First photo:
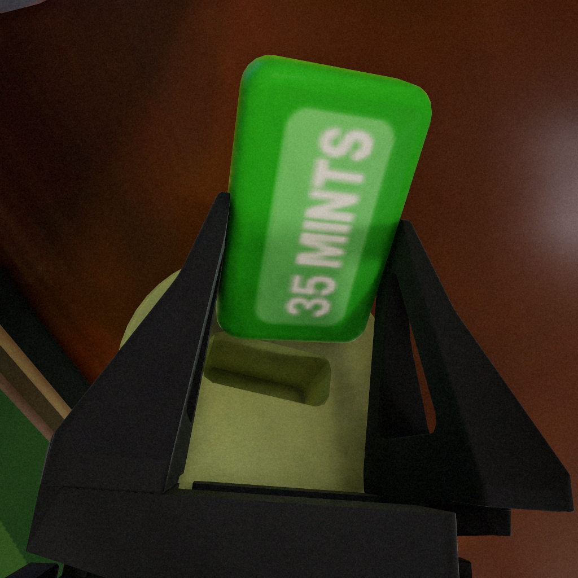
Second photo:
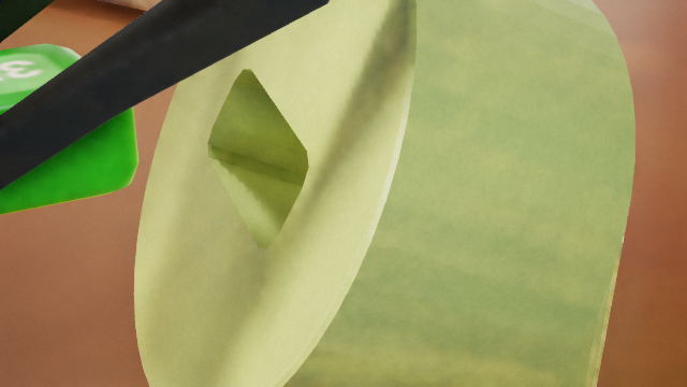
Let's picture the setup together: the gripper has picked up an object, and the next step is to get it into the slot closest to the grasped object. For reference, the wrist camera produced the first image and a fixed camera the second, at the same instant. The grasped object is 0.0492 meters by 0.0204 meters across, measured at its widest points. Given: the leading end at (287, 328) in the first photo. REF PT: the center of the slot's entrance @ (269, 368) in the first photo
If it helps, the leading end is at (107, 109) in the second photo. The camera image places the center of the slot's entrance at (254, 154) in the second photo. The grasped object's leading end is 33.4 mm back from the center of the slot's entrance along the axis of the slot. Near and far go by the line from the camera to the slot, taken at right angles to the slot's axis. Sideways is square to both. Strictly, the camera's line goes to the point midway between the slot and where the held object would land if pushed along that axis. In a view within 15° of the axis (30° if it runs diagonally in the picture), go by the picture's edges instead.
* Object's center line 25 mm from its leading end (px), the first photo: (301, 263)
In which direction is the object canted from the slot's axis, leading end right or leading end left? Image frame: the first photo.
Right
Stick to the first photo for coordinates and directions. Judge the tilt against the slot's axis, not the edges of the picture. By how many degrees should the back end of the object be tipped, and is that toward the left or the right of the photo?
15°, toward the right.
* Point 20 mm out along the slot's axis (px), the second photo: (167, 125)
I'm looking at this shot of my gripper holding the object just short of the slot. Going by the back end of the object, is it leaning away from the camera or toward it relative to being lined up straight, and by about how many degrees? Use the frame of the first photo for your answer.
Away from the camera, 23°
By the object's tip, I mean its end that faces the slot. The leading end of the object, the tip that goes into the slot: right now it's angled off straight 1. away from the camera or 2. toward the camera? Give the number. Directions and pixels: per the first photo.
2
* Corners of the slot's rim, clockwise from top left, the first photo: (212, 328), (332, 358), (327, 409), (199, 379)
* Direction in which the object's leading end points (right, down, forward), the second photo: [0.90, -0.19, 0.39]
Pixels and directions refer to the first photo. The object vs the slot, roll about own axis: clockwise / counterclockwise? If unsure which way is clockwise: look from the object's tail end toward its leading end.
Counterclockwise
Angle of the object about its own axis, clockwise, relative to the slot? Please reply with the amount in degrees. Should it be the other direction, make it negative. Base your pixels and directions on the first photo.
-11
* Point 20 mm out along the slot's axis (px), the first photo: (282, 346)
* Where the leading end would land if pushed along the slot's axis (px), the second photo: (256, 157)
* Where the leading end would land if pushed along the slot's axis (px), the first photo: (265, 367)
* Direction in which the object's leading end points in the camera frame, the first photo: [-0.18, 0.86, 0.49]
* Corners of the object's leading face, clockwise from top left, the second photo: (72, 44), (136, 91), (146, 182), (82, 125)
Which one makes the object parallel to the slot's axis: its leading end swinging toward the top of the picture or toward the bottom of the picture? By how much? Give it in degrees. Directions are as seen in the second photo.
27° down
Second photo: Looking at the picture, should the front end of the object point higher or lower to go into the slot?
lower
